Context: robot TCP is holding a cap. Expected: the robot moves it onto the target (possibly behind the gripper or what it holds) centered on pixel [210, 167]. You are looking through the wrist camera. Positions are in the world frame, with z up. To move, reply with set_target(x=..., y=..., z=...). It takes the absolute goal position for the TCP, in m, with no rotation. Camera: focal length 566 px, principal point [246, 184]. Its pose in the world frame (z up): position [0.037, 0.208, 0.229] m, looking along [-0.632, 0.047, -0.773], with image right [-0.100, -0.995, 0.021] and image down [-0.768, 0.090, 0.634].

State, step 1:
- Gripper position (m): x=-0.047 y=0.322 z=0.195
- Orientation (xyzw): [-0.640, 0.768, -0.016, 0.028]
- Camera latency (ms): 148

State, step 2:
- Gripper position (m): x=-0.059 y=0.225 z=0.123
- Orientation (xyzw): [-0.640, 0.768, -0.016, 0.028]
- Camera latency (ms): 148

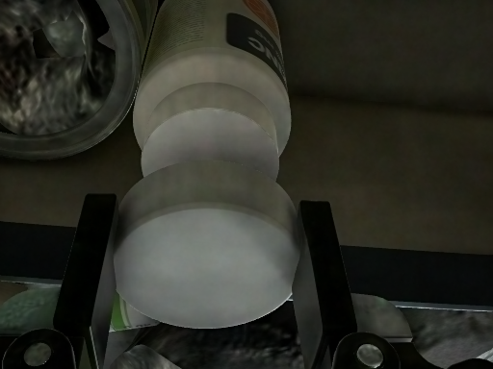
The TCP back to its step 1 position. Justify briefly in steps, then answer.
Now at x=-0.059 y=0.225 z=0.123
Move by x=0.012 y=0.097 z=0.072
x: -0.059 + 0.012 = -0.047
y: 0.225 + 0.097 = 0.322
z: 0.123 + 0.072 = 0.195
Answer: set_target(x=-0.047, y=0.322, z=0.195)

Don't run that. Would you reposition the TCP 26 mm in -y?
set_target(x=-0.059, y=0.199, z=0.123)

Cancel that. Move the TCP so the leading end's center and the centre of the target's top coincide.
set_target(x=-0.059, y=0.225, z=0.097)
